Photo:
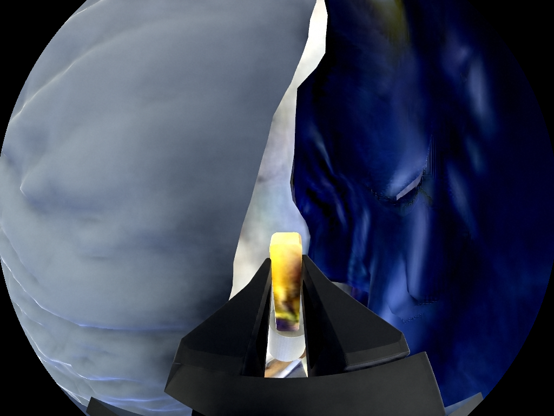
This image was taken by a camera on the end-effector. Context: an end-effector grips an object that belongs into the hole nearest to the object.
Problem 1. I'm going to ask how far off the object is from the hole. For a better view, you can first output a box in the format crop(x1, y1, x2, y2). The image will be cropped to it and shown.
crop(230, 260, 340, 370)
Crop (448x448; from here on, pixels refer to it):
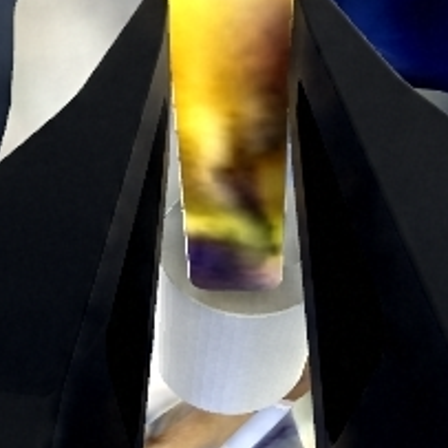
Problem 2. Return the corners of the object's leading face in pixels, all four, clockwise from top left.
x=198, y=238, x=276, y=239, x=276, y=293, x=194, y=292
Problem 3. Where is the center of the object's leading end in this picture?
x=236, y=265
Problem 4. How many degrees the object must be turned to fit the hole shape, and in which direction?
14° counterclockwise
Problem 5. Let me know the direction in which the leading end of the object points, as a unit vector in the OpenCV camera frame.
[0.05, 0.93, 0.36]
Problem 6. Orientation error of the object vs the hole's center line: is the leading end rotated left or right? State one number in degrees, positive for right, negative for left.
5
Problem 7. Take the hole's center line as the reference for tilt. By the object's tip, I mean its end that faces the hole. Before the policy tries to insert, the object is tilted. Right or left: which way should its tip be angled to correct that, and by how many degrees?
Left, 5 degrees
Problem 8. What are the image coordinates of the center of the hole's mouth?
x=248, y=241
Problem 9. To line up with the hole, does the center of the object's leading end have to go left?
No
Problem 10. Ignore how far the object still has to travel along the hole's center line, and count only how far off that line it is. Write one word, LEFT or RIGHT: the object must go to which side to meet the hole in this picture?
RIGHT
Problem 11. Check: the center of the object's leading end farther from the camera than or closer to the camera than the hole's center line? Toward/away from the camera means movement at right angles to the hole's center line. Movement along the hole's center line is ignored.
Closer
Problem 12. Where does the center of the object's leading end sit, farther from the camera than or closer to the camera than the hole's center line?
Closer
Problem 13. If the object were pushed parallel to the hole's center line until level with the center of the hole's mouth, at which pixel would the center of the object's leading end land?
x=234, y=278
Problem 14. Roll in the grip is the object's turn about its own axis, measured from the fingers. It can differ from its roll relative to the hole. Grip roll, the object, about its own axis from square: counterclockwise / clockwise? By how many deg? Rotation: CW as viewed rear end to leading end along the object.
3° clockwise
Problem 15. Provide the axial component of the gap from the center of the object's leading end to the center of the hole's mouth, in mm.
4.9
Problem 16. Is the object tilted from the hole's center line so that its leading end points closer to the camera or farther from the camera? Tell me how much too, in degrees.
1° farther
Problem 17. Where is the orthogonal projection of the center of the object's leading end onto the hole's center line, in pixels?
x=250, y=228
